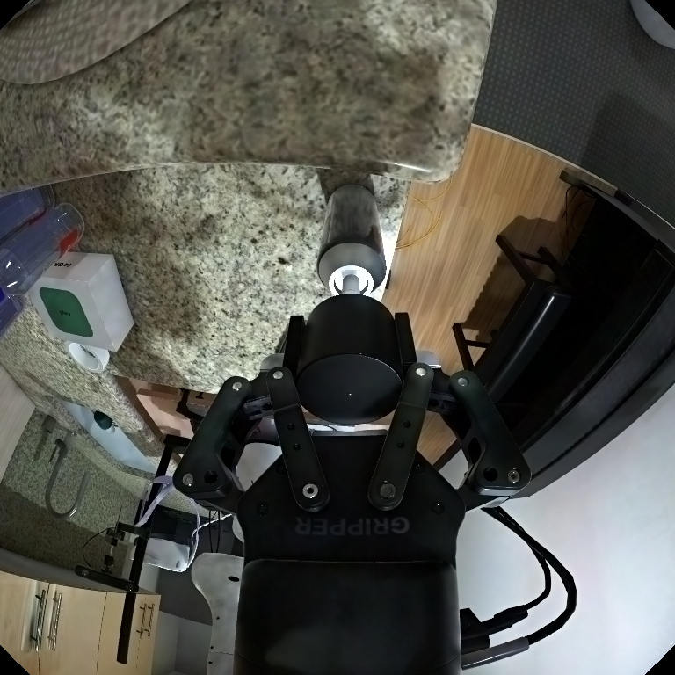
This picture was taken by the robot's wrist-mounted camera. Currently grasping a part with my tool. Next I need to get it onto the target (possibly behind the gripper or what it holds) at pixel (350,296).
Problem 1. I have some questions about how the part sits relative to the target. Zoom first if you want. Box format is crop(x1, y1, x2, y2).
crop(270, 230, 430, 390)
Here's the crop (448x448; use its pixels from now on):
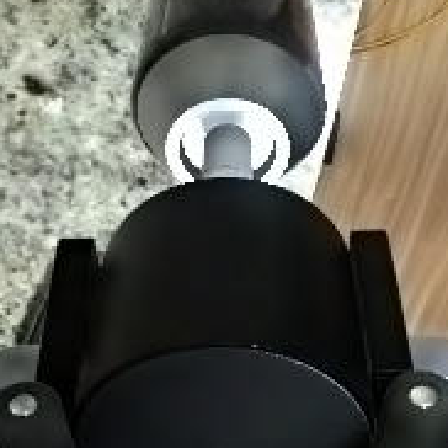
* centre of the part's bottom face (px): (227, 284)
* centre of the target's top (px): (227, 185)
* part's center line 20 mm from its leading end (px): (225, 350)
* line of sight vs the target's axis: 38°
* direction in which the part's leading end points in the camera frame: [0.05, -0.63, 0.77]
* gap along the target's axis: 32.2 mm
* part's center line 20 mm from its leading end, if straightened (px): (226, 357)
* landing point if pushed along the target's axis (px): (229, 187)
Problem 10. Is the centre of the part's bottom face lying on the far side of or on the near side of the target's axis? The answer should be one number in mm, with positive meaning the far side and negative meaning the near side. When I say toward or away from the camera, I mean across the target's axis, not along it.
0.5
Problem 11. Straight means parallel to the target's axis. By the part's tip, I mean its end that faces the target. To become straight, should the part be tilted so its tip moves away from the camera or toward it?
It should be tilted so its tip moves toward the camera.
